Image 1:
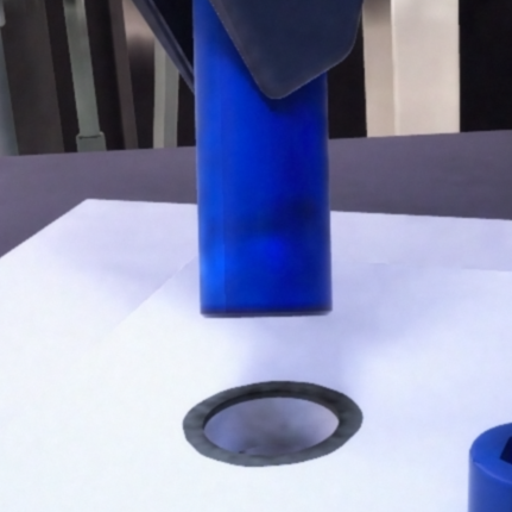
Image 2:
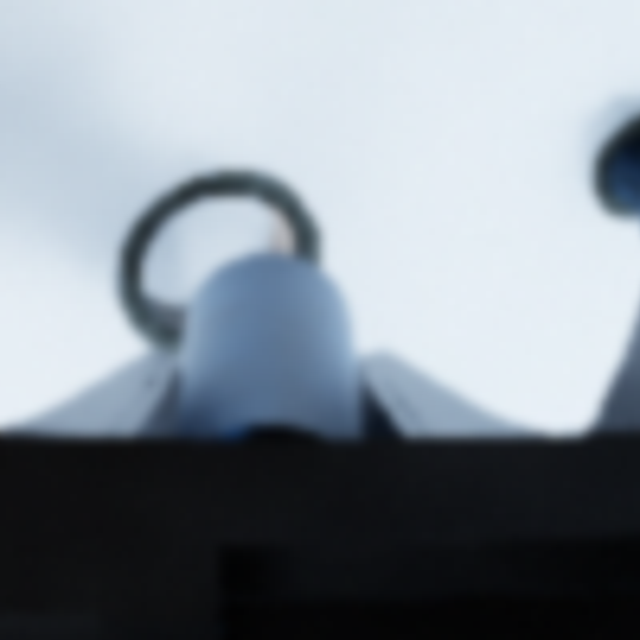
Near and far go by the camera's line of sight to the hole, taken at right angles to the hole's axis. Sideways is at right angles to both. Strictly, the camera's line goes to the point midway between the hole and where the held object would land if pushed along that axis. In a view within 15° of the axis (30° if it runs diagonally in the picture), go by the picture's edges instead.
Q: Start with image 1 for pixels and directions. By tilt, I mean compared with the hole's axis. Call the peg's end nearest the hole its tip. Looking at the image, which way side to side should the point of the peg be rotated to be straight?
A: Right
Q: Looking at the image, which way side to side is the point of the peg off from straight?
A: Left
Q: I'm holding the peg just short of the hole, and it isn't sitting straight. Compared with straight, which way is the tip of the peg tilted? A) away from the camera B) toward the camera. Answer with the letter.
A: B
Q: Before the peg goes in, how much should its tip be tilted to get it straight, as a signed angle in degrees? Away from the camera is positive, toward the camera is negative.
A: +23°
